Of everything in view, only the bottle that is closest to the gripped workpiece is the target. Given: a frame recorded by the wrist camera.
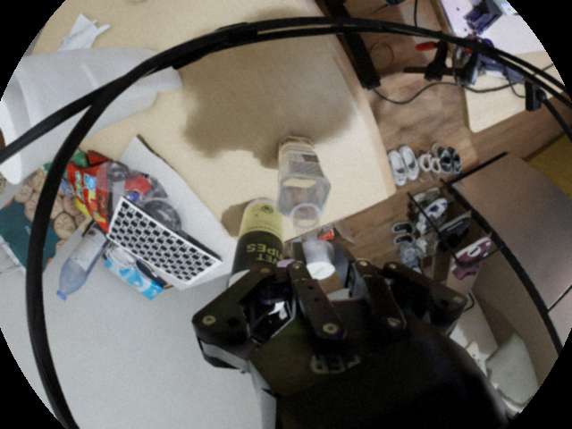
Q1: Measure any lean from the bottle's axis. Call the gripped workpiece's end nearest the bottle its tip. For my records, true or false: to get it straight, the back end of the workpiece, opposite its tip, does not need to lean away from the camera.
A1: True
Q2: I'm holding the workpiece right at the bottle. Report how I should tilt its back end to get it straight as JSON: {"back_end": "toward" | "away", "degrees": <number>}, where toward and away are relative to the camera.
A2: {"back_end": "toward", "degrees": 7}
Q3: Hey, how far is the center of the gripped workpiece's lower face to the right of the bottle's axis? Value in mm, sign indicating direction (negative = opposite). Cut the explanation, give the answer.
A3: 3.2
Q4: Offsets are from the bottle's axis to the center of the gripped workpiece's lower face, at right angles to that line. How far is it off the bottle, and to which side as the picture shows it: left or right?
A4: 3.2 mm to the right
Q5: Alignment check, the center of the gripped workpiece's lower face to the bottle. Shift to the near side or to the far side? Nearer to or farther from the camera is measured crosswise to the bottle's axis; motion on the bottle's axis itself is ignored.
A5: Near side
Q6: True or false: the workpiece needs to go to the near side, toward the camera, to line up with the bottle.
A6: True
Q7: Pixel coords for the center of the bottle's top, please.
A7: (307, 229)
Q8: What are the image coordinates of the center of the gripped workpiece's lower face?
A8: (314, 250)
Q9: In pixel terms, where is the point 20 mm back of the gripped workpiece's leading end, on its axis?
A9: (317, 270)
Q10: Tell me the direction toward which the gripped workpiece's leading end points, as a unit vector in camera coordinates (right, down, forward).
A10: [-0.04, -0.69, 0.72]
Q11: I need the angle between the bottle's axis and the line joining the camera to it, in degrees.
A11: 41 deg
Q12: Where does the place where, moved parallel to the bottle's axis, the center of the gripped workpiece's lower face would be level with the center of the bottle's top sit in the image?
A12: (311, 231)
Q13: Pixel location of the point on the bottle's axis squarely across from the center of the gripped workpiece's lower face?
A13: (310, 248)
